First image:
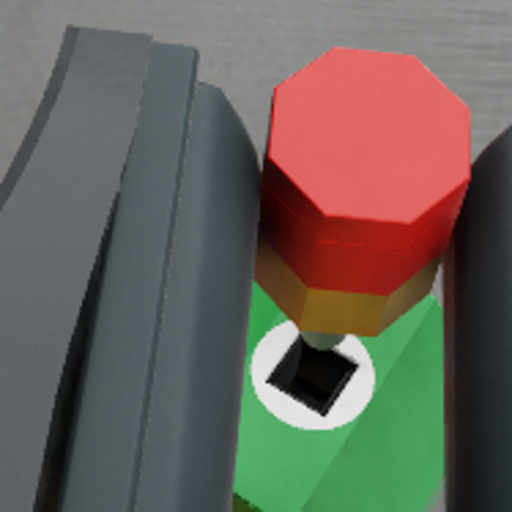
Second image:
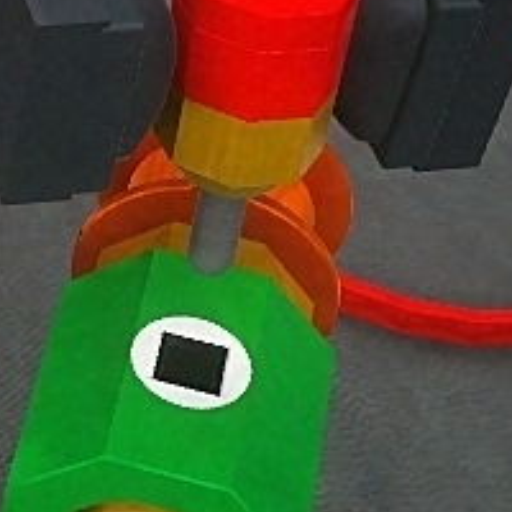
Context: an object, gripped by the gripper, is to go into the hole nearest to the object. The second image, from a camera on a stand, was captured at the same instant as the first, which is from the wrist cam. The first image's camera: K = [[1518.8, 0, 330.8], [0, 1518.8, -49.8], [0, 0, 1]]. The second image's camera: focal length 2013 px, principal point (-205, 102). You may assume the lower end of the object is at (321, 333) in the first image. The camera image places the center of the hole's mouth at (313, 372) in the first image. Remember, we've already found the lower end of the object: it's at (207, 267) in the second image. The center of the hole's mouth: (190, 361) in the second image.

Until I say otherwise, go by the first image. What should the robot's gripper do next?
Tilt the object's top 7 degrees away from the camera, pivoting on its lower end. Shift the object 2.9 mm away from the camera. Then slide it straight in.
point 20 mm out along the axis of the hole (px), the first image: (340, 262)
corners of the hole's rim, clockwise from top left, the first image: (302, 333), (356, 365), (324, 413), (269, 379)
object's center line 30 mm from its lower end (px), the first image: (359, 176)
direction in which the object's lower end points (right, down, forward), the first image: [-0.11, 0.63, 0.77]
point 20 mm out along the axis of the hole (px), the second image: (226, 234)
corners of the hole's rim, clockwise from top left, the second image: (166, 331), (225, 347), (216, 392), (155, 376)
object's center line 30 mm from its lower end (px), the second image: (258, 30)
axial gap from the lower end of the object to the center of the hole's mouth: 11.9 mm
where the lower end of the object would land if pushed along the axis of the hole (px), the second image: (187, 341)
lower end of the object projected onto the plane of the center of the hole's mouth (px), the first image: (306, 396)
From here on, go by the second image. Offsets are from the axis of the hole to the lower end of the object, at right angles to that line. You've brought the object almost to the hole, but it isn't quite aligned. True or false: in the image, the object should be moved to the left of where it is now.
False
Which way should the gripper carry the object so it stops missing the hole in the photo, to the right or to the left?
It should carry it to the right.
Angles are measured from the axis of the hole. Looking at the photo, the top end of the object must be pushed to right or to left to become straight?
right
